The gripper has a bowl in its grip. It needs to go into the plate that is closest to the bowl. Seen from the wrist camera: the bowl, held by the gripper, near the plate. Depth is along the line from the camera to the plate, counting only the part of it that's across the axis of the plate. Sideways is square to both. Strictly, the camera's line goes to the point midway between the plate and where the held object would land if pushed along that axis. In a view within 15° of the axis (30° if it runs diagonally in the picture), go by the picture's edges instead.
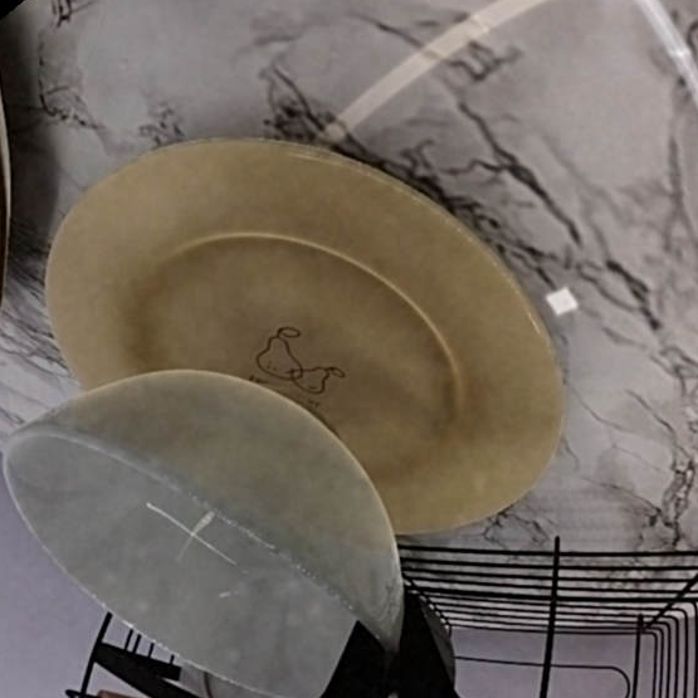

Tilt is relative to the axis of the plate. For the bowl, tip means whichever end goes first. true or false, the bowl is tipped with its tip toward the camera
false
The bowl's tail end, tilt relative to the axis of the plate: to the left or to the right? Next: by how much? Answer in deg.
9 degrees left
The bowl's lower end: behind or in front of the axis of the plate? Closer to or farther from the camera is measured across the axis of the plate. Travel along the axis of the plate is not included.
in front
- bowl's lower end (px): [276, 448]
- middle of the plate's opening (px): [269, 421]
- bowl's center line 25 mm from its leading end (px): [242, 502]
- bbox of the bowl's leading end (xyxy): [210, 381, 350, 503]
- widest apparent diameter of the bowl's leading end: 154 px
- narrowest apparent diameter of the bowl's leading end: 103 px
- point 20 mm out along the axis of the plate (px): [249, 468]
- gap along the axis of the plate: 12.5 mm
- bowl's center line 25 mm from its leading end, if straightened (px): [251, 515]
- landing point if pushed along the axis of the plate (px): [288, 419]
